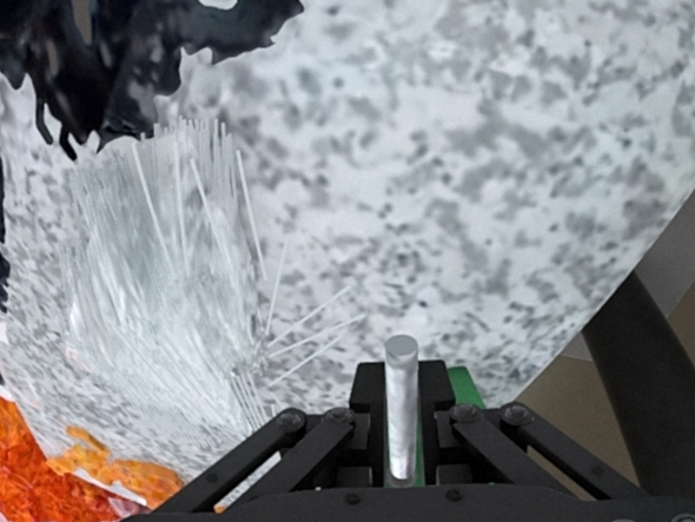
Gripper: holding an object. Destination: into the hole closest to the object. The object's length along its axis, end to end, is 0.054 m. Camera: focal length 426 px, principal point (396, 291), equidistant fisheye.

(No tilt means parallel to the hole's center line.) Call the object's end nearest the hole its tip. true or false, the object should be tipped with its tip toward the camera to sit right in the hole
false
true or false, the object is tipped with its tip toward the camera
true
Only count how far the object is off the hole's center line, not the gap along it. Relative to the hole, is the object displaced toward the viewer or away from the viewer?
Toward the viewer
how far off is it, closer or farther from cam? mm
closer, 2 mm
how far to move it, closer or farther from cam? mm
farther, 2 mm
